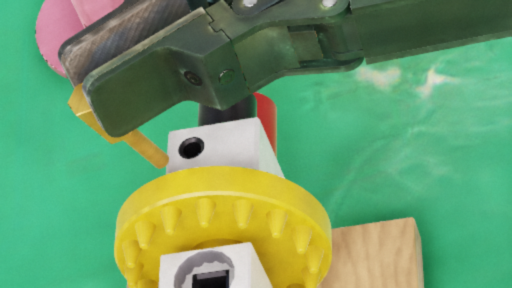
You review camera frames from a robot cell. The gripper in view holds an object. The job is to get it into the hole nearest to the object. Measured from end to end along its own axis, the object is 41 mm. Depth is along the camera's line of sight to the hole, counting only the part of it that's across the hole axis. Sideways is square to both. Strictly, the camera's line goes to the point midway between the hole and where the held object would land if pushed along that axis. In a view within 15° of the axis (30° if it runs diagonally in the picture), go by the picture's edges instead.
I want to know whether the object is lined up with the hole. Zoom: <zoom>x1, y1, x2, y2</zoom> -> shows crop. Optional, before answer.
<zoom>110, 100, 220, 210</zoom>
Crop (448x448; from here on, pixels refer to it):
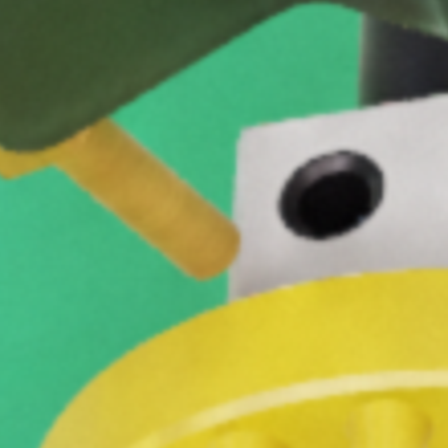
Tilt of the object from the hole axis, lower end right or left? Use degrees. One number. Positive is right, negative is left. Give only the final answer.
15
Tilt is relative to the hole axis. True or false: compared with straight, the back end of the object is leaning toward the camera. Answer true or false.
true
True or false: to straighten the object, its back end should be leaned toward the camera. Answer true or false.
false
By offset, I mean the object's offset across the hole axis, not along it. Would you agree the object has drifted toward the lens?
Yes
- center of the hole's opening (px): [331, 195]
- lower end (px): [215, 253]
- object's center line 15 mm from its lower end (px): [104, 160]
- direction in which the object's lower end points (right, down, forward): [0.47, 0.44, 0.77]
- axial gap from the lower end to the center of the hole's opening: 1.0 mm
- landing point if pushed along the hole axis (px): [220, 261]
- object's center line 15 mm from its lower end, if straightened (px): [148, 123]
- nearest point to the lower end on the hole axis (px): [326, 186]
